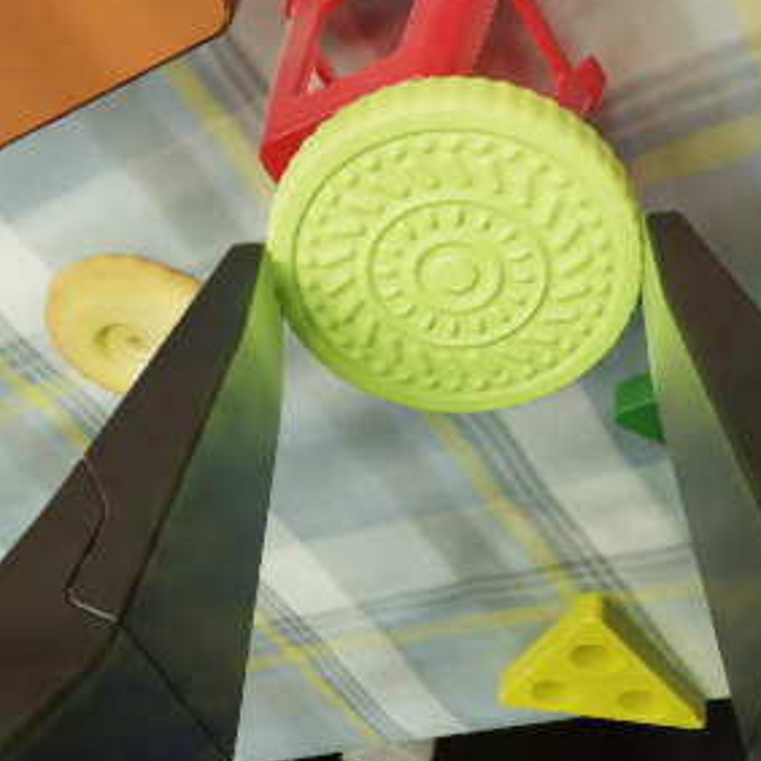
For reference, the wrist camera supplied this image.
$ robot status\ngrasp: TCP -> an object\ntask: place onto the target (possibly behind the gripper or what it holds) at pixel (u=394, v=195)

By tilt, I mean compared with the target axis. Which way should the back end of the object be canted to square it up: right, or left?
It should be canted left.
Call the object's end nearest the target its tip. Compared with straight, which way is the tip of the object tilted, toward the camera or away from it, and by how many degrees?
Away from the camera, 8°
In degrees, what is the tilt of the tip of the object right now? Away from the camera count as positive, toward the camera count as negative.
+8°
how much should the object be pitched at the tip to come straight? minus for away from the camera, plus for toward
+8°
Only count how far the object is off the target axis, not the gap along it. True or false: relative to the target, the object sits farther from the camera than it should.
False
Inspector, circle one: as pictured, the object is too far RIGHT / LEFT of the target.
Right
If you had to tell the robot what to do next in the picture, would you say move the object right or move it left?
I'd say move it left.
